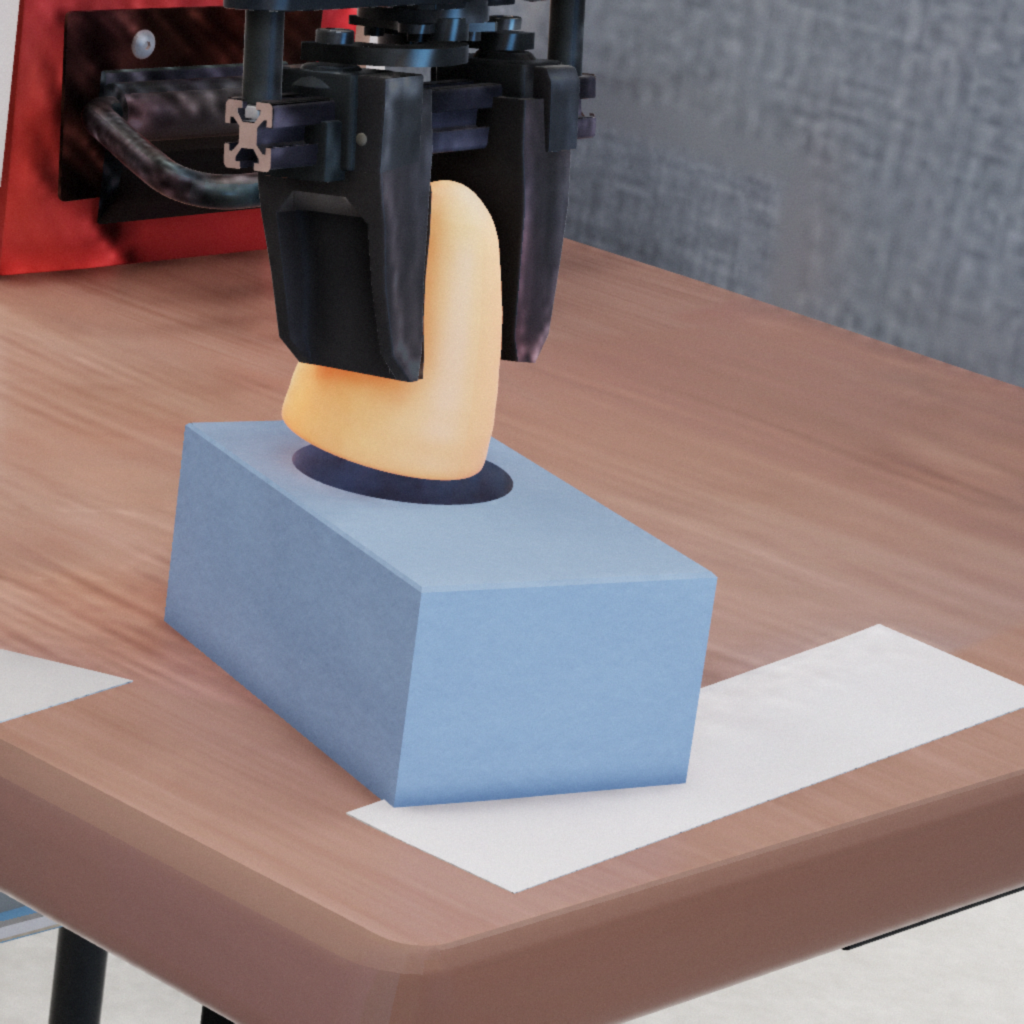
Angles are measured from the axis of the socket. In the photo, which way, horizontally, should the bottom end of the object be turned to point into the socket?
Right

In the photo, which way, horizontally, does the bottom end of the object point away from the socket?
Left

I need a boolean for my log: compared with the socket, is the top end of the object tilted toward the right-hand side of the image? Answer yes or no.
yes

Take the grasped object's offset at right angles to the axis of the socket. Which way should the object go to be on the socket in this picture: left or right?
right

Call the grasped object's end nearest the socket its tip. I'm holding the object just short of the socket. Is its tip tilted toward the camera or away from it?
Away from the camera.

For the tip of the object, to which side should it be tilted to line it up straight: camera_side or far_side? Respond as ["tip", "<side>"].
["tip", "camera_side"]
